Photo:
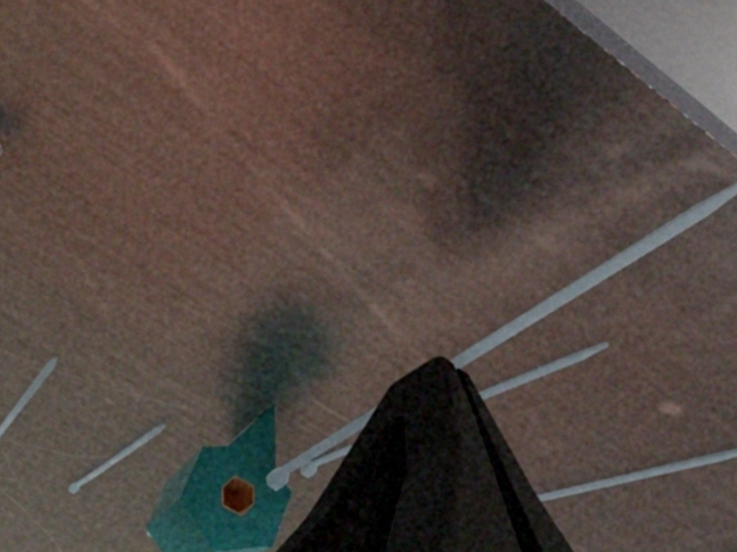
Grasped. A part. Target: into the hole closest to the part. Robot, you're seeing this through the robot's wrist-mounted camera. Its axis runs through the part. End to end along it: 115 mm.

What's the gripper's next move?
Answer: Swing the part's back end 13 deg left and 8 deg down in the image, pivoting on its leading end. Shift the part 2.7 mm up in the image. Then push it straight in.
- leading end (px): [270, 483]
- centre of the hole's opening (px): [238, 495]
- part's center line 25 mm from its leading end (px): [336, 442]
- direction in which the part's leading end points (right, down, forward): [-0.52, 0.48, 0.71]
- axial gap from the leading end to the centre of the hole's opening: 23.7 mm
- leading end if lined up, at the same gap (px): [271, 472]
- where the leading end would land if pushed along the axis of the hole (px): [237, 505]
